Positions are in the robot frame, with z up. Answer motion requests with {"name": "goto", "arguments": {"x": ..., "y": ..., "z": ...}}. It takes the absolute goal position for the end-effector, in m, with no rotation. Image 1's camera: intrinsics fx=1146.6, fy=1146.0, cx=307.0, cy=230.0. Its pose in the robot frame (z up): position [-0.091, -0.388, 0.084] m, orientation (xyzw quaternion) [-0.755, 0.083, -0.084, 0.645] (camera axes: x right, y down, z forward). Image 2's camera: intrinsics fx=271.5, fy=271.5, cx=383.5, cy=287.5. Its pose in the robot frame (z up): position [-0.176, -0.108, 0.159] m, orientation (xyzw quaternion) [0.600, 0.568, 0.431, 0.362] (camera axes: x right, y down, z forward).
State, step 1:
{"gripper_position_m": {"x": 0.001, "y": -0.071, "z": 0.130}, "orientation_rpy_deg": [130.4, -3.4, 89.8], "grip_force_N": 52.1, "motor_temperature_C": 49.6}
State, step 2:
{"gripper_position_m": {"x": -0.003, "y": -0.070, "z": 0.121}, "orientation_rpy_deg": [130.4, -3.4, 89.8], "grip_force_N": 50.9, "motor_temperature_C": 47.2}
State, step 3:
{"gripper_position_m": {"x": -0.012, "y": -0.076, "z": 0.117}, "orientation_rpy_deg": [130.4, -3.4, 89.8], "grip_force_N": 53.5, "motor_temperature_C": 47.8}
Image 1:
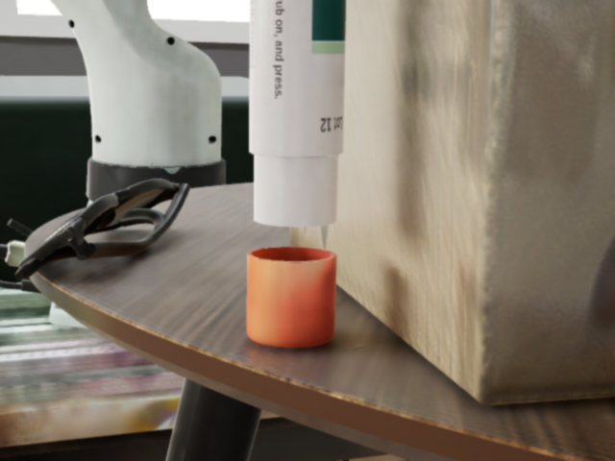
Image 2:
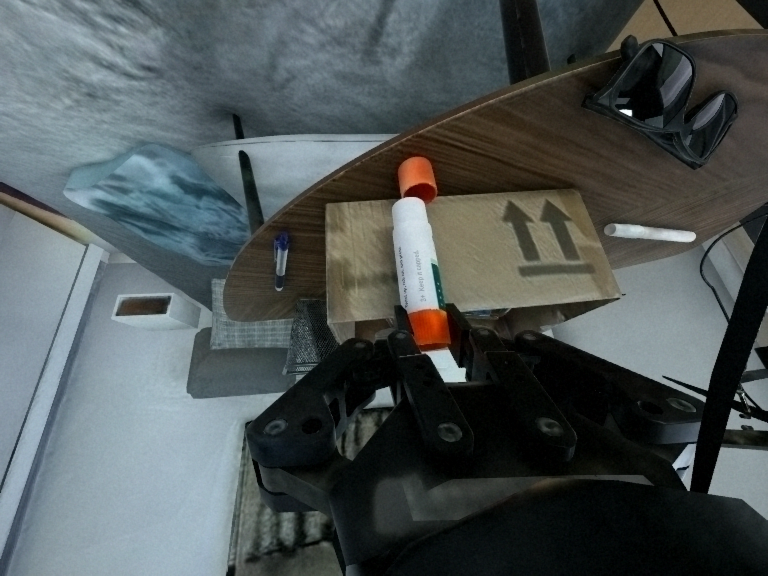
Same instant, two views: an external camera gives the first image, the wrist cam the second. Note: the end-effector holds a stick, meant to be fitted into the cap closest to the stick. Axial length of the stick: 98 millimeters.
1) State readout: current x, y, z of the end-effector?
{"x": -0.012, "y": -0.076, "z": 0.117}

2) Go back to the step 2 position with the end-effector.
{"name": "goto", "arguments": {"x": -0.003, "y": -0.070, "z": 0.121}}

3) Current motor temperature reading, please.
47.8 C

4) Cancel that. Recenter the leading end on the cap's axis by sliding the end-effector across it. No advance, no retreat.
{"name": "goto", "arguments": {"x": -0.011, "y": -0.066, "z": 0.117}}
